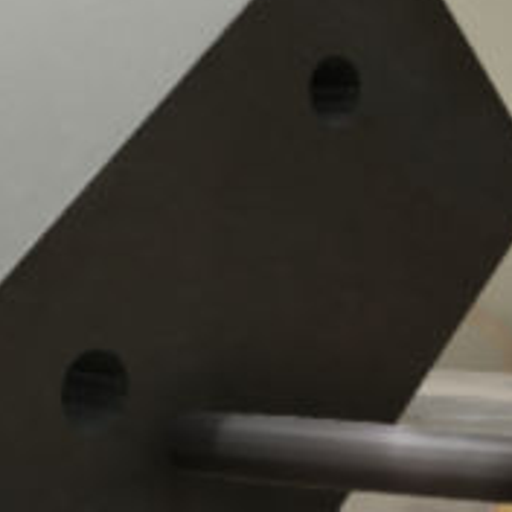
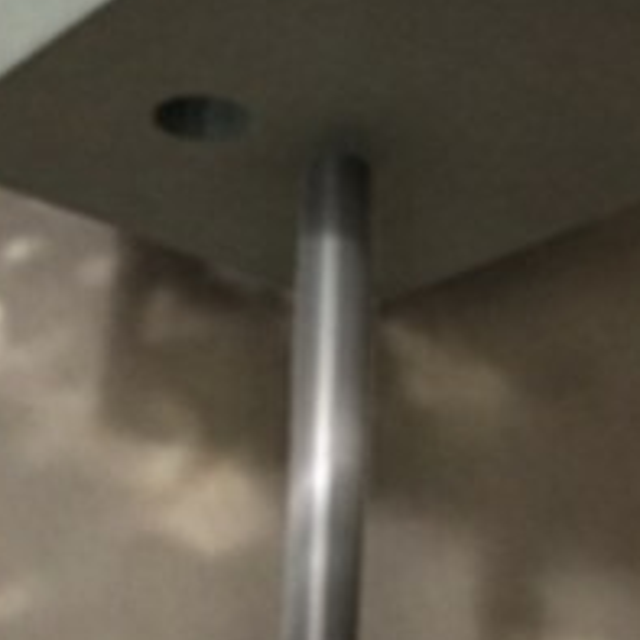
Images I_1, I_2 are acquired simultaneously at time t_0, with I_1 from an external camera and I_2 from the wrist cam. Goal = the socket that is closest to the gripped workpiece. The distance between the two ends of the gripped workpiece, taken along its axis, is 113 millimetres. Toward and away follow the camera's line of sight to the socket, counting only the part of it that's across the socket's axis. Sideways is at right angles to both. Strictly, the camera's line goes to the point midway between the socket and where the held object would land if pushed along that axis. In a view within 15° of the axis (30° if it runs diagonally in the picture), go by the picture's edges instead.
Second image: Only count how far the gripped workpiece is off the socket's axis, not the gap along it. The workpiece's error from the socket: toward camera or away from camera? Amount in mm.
Away from camera, 2.4 mm.

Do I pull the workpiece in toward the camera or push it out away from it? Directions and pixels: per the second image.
Pull it in toward the camera, 2.4 mm.

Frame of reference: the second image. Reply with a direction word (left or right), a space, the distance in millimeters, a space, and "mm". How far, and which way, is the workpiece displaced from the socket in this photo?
right 8.7 mm

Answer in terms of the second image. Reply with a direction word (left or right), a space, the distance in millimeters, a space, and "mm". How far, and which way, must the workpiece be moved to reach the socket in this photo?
left 8.7 mm

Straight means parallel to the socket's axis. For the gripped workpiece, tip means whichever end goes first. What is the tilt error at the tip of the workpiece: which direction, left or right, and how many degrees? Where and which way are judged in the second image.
Left, 2.8°

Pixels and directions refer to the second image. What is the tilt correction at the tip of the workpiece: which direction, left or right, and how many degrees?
Right, 2.8°

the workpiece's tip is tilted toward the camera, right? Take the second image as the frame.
no

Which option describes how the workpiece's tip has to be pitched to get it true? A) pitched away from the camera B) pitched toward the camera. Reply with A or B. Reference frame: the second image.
B

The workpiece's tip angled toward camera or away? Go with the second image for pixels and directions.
away
